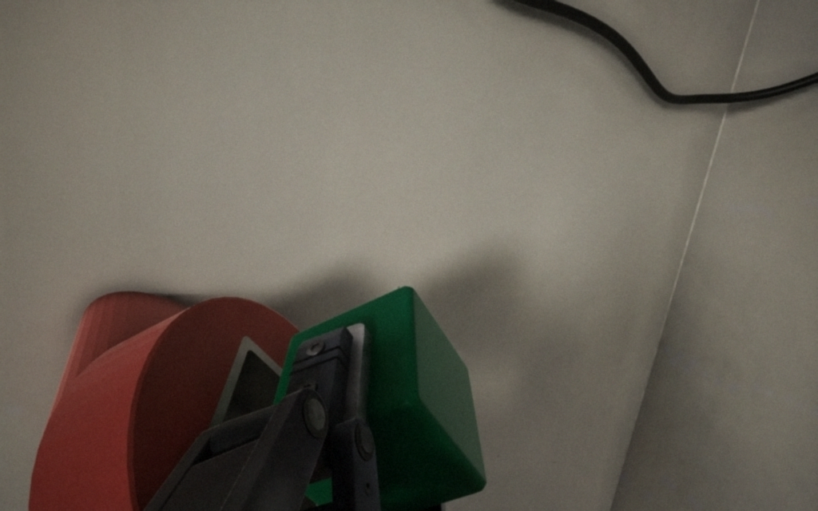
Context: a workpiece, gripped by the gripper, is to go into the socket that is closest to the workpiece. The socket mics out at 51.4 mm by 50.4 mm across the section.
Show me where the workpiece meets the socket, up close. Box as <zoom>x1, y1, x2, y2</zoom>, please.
<zoom>120, 51, 580, 511</zoom>
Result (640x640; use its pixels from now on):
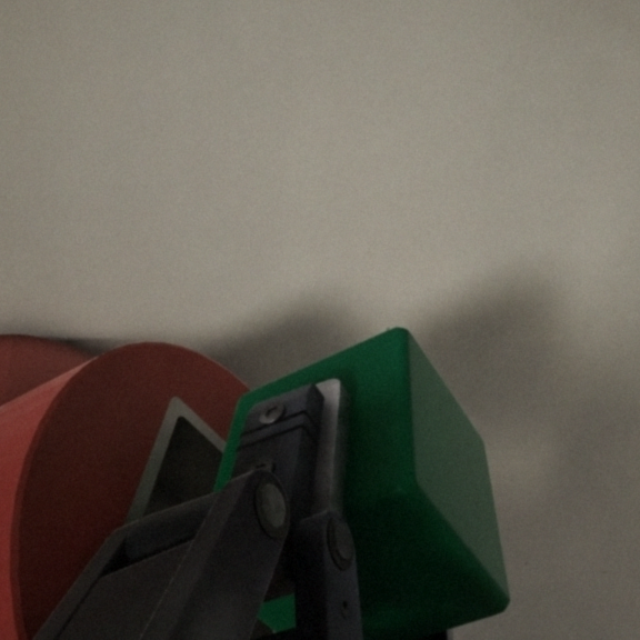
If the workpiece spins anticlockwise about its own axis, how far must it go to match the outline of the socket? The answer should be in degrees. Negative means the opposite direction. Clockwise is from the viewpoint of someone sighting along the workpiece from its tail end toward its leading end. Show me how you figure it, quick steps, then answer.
Across its leading end, its midline runs from (259, 624) to (287, 449)
Matched to the socket, that would run from (260, 625) to (287, 448)
So it's rolled about 1° clockwise
Answer: +1
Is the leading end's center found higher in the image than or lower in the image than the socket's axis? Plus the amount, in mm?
higher, 0.3 mm
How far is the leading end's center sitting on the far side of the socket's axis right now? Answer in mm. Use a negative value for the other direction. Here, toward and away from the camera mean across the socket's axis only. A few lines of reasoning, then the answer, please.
Leading end at (275, 525), socket at (219, 549)
Gap along the axis ≈ 13.8 mm
Pushed straight in, it lands at (231, 543)
Its miss has a component of 12.7 px further from the camera
Scale that way ≈ 2.5 px/mm
Offset = 12.7 / 2.5 = 5.1 mm
Answer: +5.1
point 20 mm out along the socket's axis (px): (286, 522)
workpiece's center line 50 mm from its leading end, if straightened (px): (453, 456)
